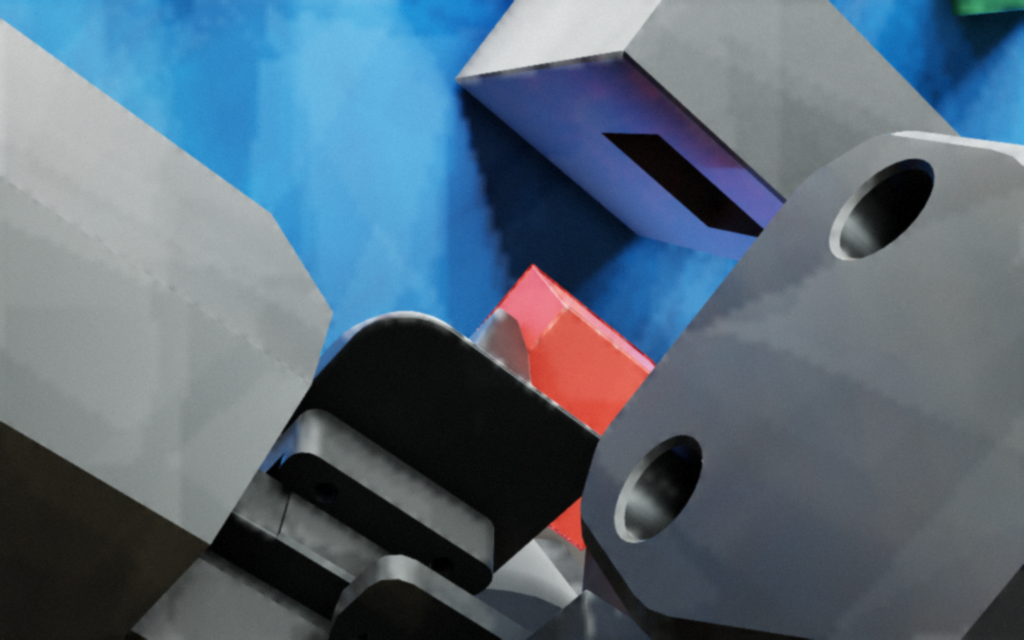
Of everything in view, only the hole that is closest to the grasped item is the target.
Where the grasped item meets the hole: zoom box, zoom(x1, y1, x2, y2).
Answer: zoom(444, 0, 1024, 580)
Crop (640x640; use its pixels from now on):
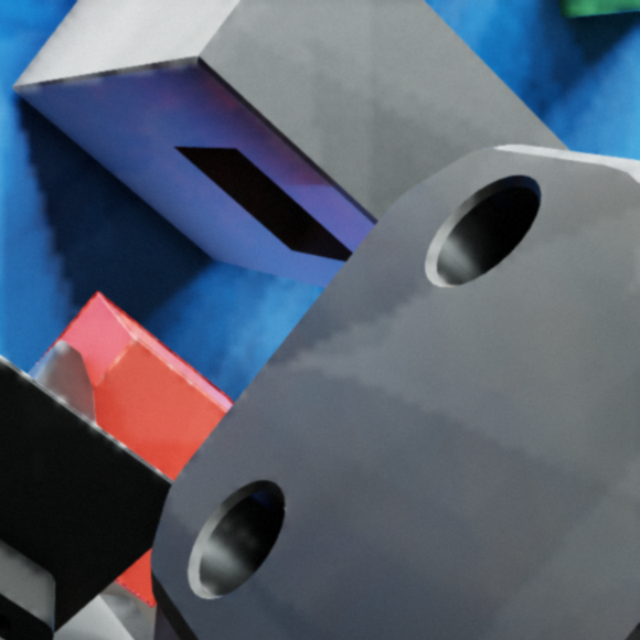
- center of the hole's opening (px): [266, 203]
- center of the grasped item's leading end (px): [187, 369]
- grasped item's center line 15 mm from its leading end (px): [124, 443]
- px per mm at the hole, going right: 5.8
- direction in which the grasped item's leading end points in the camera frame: [0.64, -0.76, -0.11]
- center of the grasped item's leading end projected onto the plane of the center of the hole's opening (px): [314, 200]
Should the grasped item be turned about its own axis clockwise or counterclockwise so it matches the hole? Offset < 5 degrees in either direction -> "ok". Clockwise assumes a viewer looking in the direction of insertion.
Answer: ok
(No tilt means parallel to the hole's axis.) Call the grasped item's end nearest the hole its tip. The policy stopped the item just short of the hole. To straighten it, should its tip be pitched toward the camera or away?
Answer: Its tip should be pitched away from the camera.
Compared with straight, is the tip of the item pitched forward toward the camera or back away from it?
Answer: The tip is pitched forward toward the camera.
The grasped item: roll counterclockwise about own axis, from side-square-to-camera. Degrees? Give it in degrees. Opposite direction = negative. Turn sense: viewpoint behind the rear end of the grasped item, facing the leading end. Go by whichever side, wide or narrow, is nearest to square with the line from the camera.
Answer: -23.0
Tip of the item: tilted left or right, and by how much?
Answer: Right by 3.5°
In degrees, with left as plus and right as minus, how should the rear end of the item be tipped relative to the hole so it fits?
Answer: -3.5°
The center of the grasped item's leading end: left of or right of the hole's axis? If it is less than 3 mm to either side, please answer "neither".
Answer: right
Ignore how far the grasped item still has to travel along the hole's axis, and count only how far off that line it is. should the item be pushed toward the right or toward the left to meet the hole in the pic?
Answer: toward the left
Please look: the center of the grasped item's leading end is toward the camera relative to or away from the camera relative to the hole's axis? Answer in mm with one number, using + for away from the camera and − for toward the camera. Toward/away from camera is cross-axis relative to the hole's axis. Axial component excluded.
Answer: -21.2
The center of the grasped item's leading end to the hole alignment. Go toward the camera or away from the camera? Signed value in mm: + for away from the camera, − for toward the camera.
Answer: 21.2
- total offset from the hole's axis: 22.1 mm
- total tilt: 8.3 degrees
